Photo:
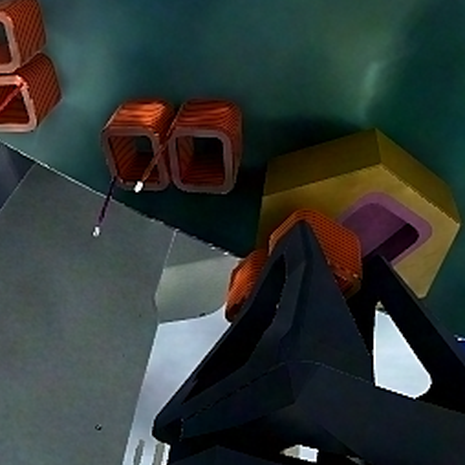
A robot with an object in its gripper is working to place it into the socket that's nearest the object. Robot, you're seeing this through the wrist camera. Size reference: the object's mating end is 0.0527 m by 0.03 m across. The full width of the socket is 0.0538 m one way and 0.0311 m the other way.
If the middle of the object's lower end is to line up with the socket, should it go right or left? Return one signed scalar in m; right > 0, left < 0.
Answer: 0.024
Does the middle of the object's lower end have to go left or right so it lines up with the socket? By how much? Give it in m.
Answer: right, 0.024 m
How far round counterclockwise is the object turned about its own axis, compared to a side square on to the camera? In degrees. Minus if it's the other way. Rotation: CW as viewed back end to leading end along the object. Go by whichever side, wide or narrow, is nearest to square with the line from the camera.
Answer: -36
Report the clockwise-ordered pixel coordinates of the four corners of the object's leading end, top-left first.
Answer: (225, 275), (304, 202), (365, 239), (283, 305)
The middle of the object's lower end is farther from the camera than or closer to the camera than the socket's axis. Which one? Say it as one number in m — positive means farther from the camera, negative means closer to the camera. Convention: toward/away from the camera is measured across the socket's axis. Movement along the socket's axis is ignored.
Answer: -0.005
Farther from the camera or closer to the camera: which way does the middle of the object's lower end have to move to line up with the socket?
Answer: farther
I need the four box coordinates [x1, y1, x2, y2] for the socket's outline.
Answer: [283, 197, 425, 300]
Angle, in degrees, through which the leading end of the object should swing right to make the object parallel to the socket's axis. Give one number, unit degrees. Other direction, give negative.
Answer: 1
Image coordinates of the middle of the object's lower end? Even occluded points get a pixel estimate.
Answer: (292, 259)
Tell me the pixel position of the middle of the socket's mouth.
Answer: (352, 254)
